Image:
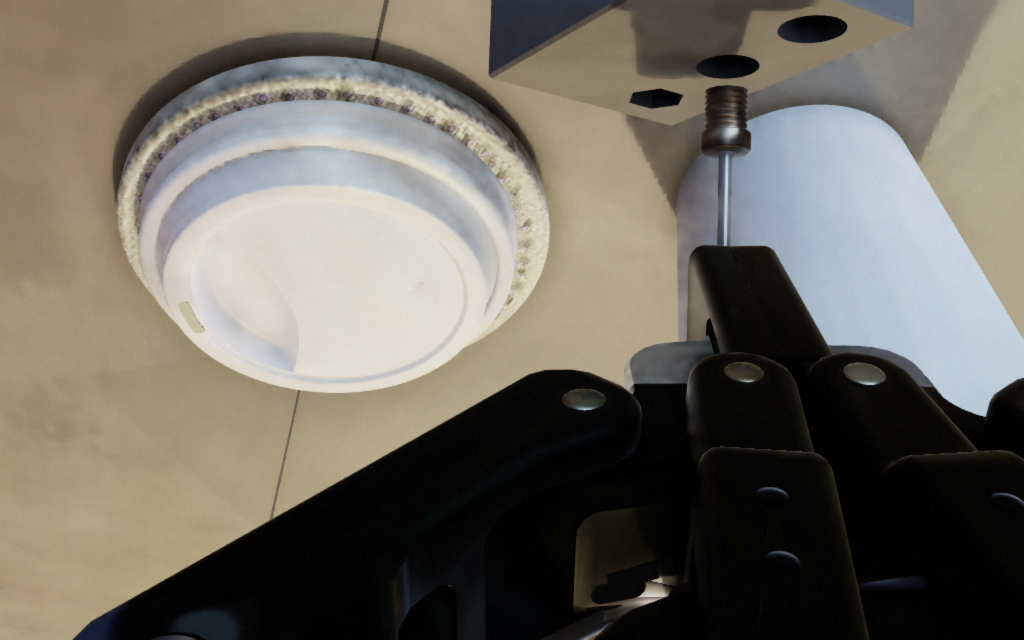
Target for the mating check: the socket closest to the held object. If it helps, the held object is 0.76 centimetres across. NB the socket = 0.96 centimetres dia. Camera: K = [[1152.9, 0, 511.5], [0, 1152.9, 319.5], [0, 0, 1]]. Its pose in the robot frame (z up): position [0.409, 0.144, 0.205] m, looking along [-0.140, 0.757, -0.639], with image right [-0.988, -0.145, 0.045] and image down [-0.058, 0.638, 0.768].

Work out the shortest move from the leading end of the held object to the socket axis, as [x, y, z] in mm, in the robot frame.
[-0.1, -0.1, 0.1]
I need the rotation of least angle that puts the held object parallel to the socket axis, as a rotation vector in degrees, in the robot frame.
[3, 0, 0]
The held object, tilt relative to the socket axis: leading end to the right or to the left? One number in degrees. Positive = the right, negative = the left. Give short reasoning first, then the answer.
Leading end at (726, 91)
20 mm back along its center line: (724, 220)
If it were straight, that would be at (725, 219)
The difference has a component of 1.5 px to the left
At about 6.76 px/mm, that's 1.5 / 6.76 = 0.2 mm
Its tail end leans asin(0.2 / 20) = 1° that way, so its leading end points to the right
So: +1
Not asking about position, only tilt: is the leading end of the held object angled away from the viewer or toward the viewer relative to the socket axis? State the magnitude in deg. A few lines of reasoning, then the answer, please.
Leading end at (726, 91)
20 mm back along its center line: (724, 220)
If it were straight, that would be at (725, 219)
The difference has a component of 1.8 px away from the viewer
At about 1.67 px/mm, that's 1.8 / 1.67 = 1.1 mm
Its tail end leans asin(1.1 / 20) = 3° that way, so its leading end points toward the viewer
So: toward, 3°
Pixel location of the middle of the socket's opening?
(727, 67)
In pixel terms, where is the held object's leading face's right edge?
(748, 91)
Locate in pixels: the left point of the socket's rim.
(695, 68)
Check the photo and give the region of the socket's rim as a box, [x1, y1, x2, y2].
[695, 54, 759, 78]
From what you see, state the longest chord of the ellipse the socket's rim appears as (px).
64 px
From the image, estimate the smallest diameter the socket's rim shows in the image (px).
24 px
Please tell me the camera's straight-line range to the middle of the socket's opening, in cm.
18.4 cm
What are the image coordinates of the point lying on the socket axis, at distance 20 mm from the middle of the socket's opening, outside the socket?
(727, 193)
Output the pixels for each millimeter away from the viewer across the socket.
2.5
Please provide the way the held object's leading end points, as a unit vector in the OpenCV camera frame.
[0.04, -0.99, 0.11]
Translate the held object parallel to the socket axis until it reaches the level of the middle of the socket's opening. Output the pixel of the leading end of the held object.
(726, 67)
